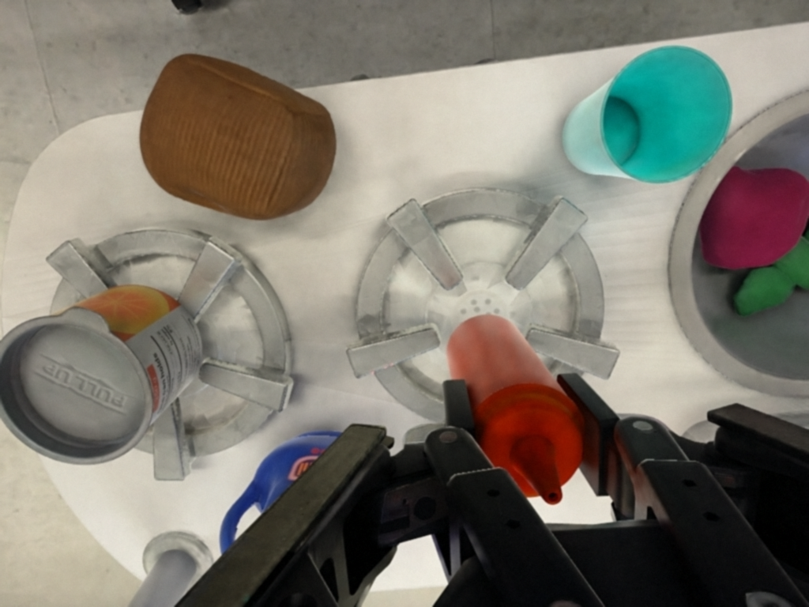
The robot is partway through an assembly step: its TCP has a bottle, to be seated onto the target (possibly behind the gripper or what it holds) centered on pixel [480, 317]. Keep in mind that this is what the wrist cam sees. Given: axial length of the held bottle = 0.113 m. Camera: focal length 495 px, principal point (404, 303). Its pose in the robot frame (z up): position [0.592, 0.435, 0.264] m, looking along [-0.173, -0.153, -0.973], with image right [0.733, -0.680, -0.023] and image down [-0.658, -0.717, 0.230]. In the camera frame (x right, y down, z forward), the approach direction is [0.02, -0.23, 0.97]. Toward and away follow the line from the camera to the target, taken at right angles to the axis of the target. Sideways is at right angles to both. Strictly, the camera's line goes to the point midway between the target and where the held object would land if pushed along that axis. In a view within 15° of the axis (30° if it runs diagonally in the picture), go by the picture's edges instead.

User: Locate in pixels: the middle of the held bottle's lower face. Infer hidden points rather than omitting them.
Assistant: (485, 351)
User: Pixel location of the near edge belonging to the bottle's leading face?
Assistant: (469, 317)
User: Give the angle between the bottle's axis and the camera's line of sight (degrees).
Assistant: 19
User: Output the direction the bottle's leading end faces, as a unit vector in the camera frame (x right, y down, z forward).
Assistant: [0.02, -0.21, 0.98]
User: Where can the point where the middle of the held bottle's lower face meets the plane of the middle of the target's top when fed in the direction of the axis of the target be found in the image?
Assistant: (476, 329)
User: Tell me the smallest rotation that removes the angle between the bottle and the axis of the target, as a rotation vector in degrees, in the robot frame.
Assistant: [1, -1, 0]
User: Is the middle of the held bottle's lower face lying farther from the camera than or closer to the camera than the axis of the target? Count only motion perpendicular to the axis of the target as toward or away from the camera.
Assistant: Farther
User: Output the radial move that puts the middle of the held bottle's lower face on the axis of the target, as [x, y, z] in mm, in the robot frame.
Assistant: [5.9, 3.6, 0.0]
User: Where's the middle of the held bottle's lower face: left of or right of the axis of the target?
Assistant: Left
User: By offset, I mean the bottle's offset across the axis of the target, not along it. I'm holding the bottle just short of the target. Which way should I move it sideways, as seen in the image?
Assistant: Right.
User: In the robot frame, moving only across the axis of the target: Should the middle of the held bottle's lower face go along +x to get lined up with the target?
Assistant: Yes
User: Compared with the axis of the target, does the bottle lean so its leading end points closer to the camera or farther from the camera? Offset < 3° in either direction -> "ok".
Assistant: ok
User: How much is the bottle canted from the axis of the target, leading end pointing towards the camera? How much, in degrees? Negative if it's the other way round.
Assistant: -1
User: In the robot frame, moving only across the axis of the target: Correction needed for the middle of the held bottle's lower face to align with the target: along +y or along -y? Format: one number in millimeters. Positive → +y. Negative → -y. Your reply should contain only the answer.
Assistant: 3.6
